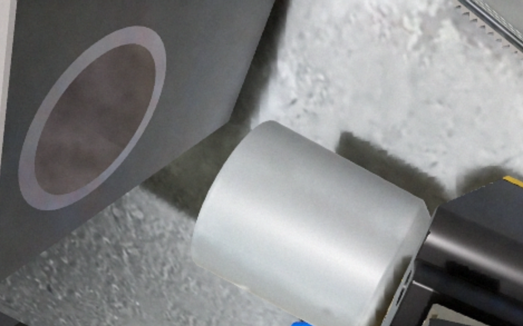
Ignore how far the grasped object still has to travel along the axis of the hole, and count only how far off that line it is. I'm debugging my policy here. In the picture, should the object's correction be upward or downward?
Downward
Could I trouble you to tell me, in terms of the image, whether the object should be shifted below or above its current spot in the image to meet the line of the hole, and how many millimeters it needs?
Below, 3 mm
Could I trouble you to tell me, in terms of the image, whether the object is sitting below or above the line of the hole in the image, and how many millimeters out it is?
Above, 3 mm
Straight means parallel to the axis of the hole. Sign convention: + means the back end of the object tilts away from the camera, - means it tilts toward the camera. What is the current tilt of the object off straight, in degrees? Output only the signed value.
-5
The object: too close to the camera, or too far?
Too far
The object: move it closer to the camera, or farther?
Closer
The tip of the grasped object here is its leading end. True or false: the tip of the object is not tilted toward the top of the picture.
True
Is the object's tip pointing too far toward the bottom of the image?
Yes
